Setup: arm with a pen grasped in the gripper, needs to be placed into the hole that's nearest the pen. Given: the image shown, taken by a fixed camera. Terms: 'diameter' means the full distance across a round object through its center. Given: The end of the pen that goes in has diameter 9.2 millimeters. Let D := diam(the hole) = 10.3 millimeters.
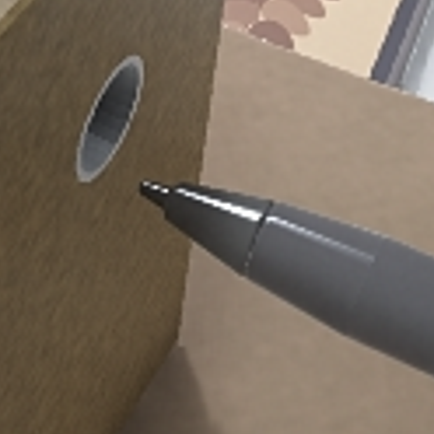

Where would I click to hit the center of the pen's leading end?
[138, 185]

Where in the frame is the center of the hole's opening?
[110, 118]

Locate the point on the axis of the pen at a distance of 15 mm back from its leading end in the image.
[292, 253]

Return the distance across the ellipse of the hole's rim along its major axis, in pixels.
119

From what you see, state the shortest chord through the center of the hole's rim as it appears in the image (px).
35

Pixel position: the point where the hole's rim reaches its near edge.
[94, 110]

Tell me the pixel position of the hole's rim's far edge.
[126, 126]

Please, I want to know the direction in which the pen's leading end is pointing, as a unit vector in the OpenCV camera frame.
[-0.91, -0.36, 0.19]

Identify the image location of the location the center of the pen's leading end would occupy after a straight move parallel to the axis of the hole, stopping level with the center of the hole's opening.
[95, 166]

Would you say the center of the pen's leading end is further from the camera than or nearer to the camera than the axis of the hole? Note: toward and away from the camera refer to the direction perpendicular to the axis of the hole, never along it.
Further

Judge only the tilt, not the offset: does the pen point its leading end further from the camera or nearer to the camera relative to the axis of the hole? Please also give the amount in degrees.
3 degrees nearer
